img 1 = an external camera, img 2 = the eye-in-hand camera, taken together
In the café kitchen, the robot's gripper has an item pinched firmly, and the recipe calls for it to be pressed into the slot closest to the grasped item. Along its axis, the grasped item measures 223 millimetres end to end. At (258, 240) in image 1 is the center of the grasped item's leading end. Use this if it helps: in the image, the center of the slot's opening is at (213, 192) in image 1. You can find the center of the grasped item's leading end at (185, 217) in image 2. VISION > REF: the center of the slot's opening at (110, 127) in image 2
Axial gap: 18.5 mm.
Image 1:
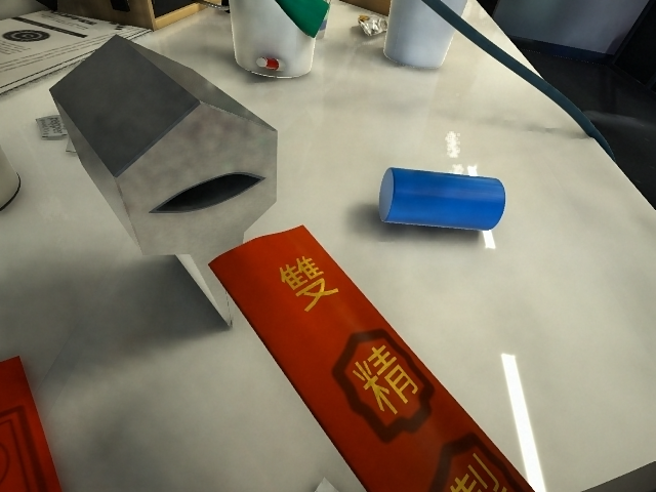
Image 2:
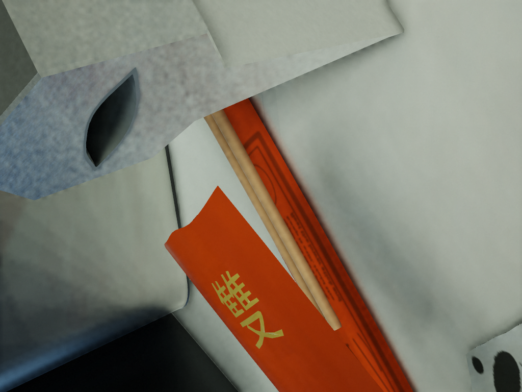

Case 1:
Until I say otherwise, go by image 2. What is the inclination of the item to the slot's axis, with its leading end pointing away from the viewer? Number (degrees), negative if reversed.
-4

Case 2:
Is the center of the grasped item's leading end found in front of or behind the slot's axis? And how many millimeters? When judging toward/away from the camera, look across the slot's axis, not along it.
in front, 0.2 mm

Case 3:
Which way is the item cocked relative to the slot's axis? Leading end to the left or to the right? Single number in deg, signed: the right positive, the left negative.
-11
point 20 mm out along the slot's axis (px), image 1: (256, 236)
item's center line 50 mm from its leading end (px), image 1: (399, 420)
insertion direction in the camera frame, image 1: [-0.66, -0.58, 0.48]
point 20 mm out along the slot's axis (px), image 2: (167, 238)
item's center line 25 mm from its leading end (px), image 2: (290, 349)
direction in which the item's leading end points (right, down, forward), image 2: [-0.63, -0.77, 0.09]
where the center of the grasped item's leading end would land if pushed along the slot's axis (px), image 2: (132, 115)
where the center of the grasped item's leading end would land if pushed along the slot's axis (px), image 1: (219, 201)
